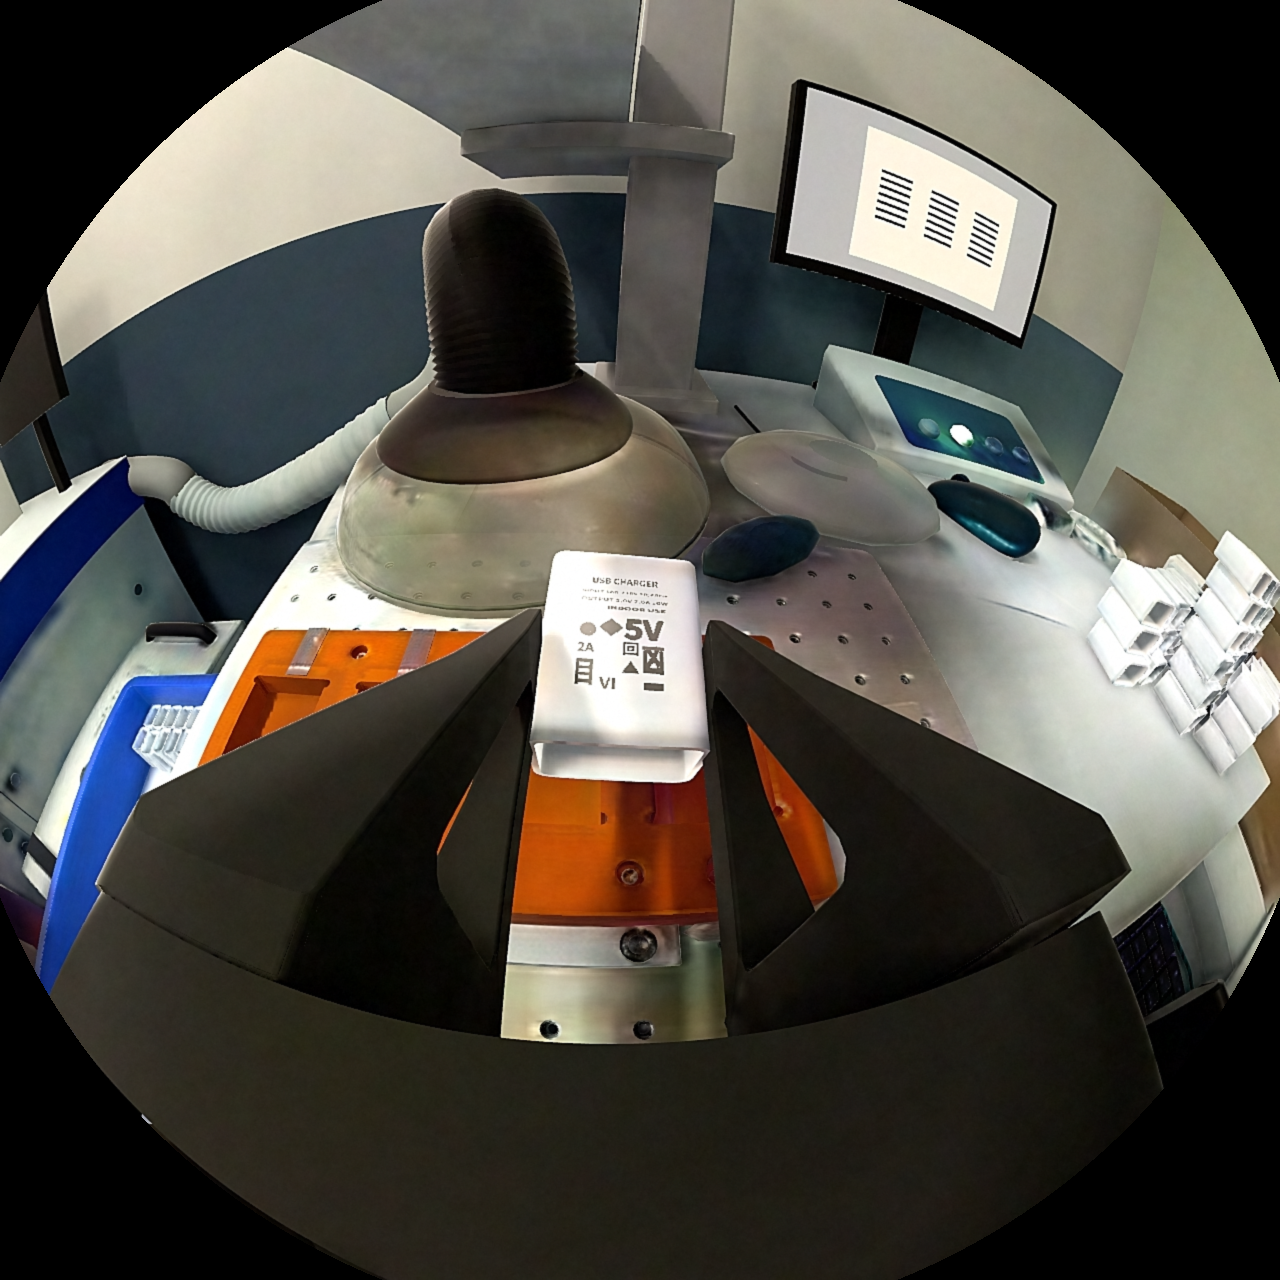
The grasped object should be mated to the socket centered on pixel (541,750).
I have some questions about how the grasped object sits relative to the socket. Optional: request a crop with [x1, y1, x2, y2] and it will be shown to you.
[380, 490, 800, 910]
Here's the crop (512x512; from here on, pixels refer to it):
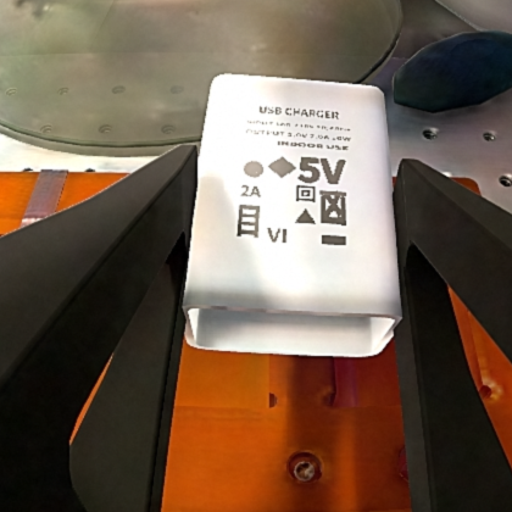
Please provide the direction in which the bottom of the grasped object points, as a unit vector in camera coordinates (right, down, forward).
[-0.12, 0.53, 0.84]
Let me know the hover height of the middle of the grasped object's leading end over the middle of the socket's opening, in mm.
32.4
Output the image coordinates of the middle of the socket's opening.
(196, 316)
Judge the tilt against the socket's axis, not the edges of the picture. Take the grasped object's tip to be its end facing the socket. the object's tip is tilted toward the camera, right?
no
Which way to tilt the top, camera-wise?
Away from the camera.
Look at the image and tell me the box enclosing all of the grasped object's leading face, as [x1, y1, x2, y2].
[192, 141, 372, 357]
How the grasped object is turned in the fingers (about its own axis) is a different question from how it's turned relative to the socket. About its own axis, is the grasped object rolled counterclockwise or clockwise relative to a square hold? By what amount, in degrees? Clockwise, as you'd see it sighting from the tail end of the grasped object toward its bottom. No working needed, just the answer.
0 degrees
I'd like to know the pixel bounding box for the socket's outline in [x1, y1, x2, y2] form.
[106, 238, 276, 409]
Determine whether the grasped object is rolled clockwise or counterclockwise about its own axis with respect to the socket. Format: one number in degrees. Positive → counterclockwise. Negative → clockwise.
-2
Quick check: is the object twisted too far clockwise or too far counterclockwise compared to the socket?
clockwise
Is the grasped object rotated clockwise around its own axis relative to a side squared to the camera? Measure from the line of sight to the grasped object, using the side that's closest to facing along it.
No
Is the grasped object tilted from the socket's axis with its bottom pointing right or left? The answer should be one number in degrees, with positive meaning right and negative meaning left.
-1
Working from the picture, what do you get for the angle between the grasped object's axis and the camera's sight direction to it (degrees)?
27
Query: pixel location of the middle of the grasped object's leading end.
(286, 241)
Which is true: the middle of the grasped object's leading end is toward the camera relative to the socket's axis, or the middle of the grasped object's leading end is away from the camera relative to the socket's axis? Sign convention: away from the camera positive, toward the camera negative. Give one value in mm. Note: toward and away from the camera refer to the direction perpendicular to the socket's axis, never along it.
-3.7
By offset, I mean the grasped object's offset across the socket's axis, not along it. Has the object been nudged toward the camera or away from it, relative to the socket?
Toward it
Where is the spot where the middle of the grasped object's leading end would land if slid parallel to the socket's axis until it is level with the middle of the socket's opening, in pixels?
(282, 324)
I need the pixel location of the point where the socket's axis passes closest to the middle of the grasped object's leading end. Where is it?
(181, 232)
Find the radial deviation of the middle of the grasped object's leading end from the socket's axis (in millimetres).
20.9
